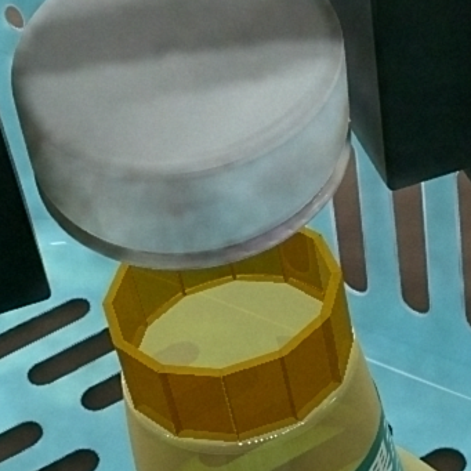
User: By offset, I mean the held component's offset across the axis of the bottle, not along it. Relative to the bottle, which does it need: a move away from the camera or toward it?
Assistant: away

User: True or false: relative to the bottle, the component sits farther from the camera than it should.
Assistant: False

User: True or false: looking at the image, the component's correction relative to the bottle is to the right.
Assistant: False

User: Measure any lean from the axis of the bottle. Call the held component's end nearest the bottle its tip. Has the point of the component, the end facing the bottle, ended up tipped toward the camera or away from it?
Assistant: Away from it

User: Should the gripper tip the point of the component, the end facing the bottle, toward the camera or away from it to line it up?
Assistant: Toward the camera

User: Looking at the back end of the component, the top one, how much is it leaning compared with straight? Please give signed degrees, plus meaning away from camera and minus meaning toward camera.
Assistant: -12°

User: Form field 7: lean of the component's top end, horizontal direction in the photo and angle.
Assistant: Right, 3°

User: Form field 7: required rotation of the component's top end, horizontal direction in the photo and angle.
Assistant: Left, 3°

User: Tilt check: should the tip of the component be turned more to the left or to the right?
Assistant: right
